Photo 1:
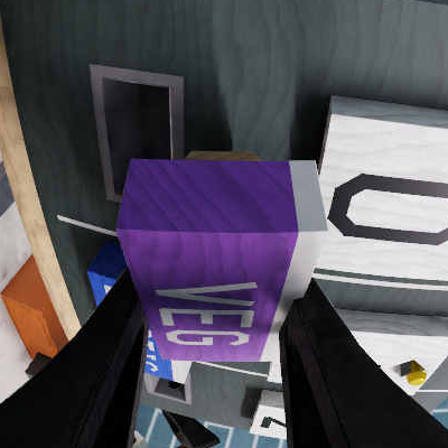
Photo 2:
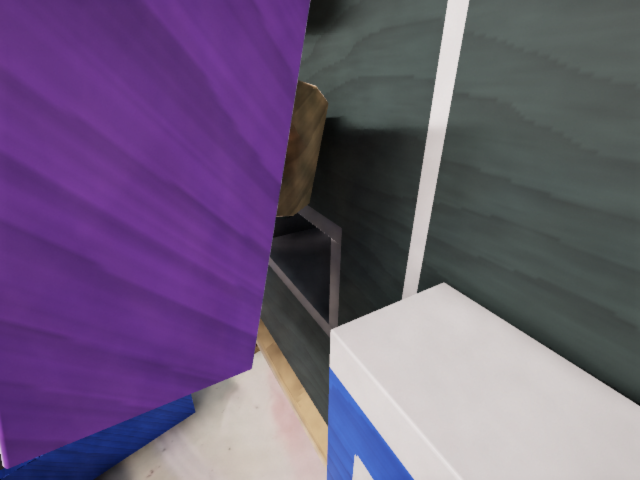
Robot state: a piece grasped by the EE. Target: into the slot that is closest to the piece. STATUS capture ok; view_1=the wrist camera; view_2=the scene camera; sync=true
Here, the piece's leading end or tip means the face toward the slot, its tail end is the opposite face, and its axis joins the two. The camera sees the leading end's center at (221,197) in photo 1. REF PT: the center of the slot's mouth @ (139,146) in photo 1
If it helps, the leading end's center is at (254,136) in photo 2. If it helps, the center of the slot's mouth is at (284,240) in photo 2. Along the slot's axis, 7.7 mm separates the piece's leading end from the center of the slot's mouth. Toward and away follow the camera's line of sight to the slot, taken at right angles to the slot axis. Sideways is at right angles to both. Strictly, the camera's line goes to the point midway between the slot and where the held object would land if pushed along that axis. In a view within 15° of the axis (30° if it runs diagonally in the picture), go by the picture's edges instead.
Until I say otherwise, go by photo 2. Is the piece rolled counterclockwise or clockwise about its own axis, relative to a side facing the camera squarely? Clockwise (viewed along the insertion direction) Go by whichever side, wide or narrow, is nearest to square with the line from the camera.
clockwise
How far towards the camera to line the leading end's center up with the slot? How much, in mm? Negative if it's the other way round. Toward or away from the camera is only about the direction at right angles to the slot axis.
-15.6
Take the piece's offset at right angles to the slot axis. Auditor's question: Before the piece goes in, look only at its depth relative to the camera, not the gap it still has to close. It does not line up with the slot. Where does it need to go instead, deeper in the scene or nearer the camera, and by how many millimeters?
Deeper in the scene, 15.6 mm
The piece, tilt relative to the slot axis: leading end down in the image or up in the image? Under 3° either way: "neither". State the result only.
down
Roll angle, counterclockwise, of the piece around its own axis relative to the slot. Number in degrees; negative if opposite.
0
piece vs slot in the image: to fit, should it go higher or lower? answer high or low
low
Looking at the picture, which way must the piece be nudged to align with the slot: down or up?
Down
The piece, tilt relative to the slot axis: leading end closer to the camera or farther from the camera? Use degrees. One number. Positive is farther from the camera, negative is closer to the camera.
15
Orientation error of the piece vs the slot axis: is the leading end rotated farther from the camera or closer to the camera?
farther
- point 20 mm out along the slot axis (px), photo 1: (109,187)
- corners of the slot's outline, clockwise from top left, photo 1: (102,78), (169,88), (173,206), (116,192)
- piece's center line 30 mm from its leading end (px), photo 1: (220,296)
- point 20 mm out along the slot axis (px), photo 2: (203,261)
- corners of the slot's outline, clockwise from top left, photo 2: (252,179), (329,238), (327,321), (258,242)
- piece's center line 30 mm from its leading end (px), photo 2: (48,105)
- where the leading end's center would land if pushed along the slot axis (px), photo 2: (291,132)
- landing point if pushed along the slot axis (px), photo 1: (228,180)
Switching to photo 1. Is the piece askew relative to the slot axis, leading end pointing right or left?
left
